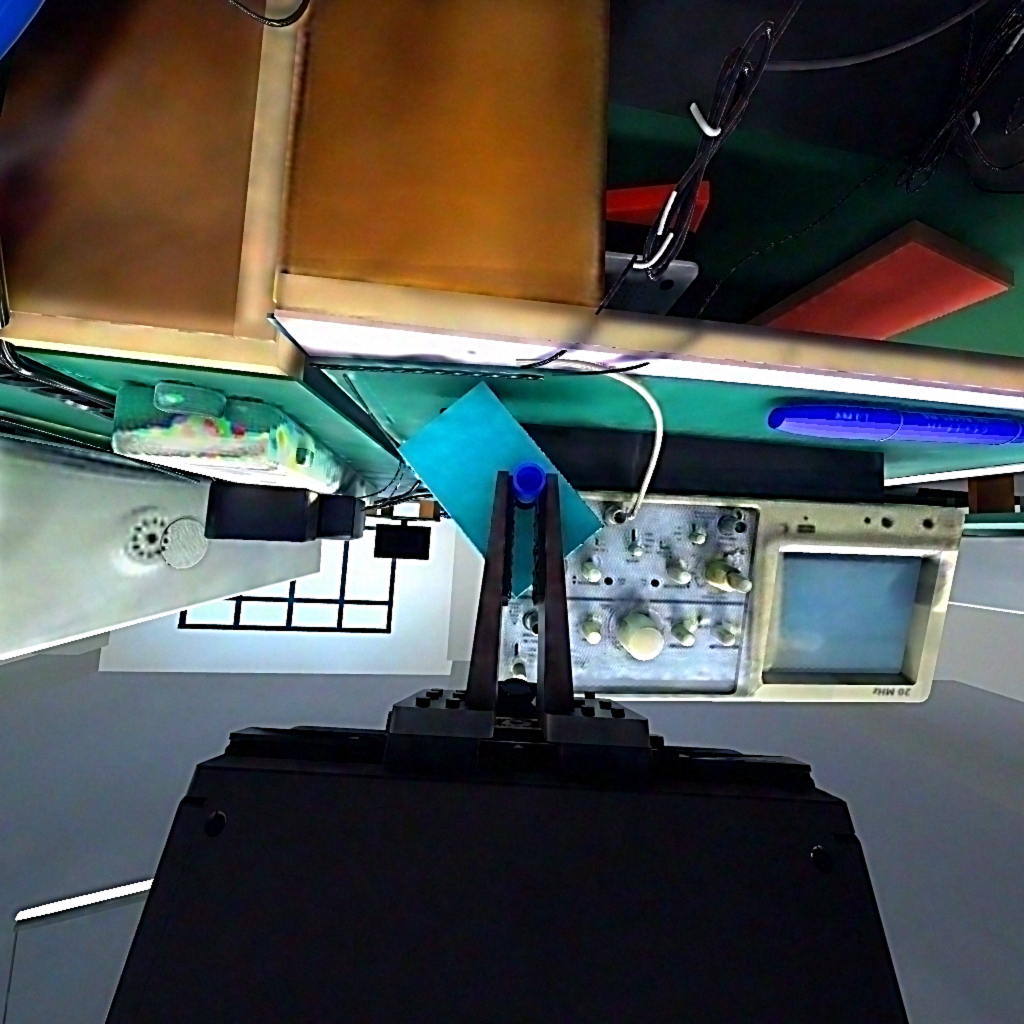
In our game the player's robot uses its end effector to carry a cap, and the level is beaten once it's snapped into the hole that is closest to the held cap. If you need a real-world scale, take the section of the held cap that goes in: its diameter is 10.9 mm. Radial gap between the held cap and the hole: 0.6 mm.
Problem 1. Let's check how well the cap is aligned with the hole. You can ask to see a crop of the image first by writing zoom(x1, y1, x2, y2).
zoom(470, 440, 570, 540)
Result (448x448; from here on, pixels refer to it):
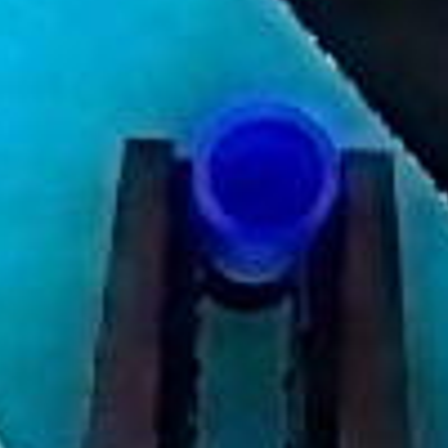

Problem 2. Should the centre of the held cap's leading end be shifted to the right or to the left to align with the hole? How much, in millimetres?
0.0 mm

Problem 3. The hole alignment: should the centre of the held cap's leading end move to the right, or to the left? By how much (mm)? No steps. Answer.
0.0 mm

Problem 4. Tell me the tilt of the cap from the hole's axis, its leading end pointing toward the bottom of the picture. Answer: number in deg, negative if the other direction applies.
+4
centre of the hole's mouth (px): (247, 254)
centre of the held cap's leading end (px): (252, 237)
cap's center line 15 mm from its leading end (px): (259, 203)
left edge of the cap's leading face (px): (202, 237)
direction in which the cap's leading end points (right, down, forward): [0.01, 0.13, 0.99]

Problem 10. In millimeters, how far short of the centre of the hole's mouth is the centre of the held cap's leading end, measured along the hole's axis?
Hard to tell when looking along the axis: about 8 to 24 mm. A look from the side would help.
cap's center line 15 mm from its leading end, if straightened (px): (258, 215)
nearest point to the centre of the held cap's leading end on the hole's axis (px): (252, 236)
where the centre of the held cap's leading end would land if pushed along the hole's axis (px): (247, 255)
